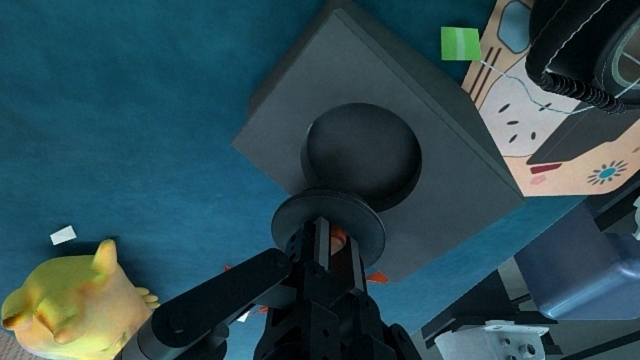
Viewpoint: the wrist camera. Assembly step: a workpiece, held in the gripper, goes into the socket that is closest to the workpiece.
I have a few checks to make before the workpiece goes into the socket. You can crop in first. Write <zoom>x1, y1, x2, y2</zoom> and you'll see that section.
<zoom>220, 40, 500, 320</zoom>
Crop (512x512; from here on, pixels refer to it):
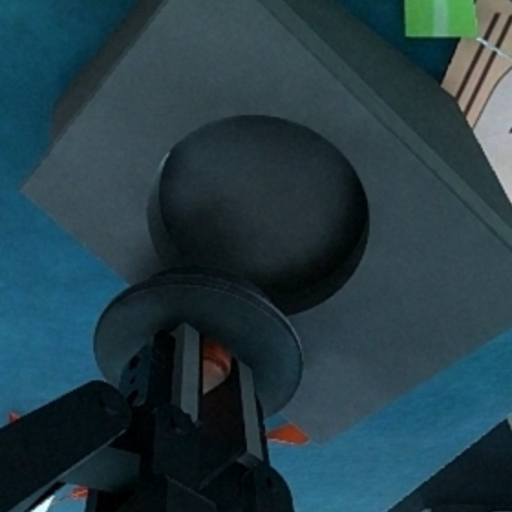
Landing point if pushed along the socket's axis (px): (208, 311)
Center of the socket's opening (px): (254, 224)
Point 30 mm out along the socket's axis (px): (239, 273)
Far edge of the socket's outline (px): (224, 312)
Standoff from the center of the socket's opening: 9 mm
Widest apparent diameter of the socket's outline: 224 px
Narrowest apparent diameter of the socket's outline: 201 px
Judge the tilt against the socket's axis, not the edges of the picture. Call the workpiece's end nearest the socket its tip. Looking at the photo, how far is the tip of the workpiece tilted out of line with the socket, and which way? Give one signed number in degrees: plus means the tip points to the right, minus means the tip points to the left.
-5°
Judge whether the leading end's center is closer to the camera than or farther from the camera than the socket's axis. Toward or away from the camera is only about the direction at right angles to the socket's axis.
Farther
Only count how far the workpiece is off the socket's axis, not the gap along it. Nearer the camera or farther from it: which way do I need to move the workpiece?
Nearer the camera.
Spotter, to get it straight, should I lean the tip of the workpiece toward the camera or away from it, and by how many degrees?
Away from the camera, 8°
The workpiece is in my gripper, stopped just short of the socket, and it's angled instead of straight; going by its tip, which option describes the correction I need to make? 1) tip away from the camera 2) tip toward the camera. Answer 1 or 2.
1
